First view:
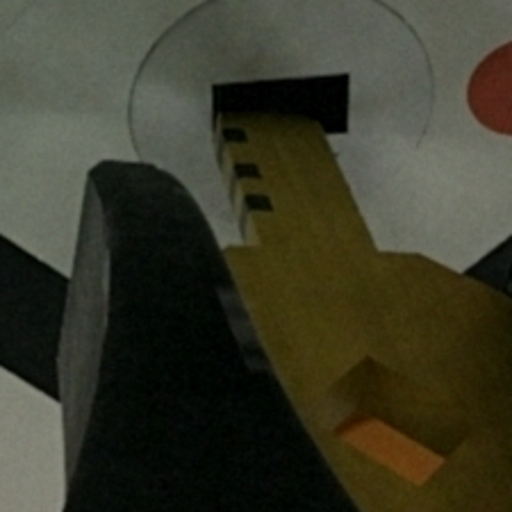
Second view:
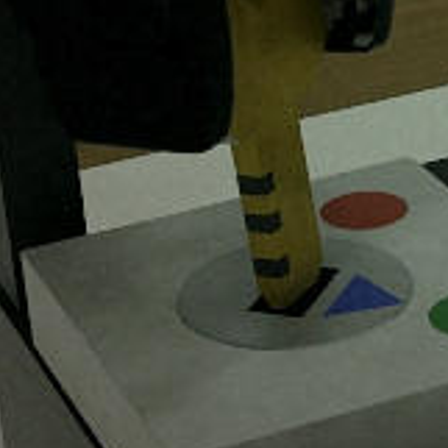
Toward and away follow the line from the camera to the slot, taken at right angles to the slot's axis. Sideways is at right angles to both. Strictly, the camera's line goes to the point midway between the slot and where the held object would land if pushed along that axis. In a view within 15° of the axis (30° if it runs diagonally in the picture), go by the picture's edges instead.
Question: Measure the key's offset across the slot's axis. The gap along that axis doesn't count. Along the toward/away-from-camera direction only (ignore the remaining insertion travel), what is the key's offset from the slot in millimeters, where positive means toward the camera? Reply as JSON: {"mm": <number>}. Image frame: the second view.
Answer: {"mm": 2.2}
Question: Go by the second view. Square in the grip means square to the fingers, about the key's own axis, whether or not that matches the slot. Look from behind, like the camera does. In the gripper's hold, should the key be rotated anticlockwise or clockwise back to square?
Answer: It should be rotated clockwise by 3 degrees.
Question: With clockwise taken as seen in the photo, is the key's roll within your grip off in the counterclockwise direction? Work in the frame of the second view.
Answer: Yes
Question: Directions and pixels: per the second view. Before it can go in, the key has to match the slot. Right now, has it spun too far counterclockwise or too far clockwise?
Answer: clockwise
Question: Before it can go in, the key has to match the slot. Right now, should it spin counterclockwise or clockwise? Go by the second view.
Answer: counterclockwise
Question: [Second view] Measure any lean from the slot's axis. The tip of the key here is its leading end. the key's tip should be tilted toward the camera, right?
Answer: no
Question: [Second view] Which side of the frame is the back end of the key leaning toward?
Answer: Left
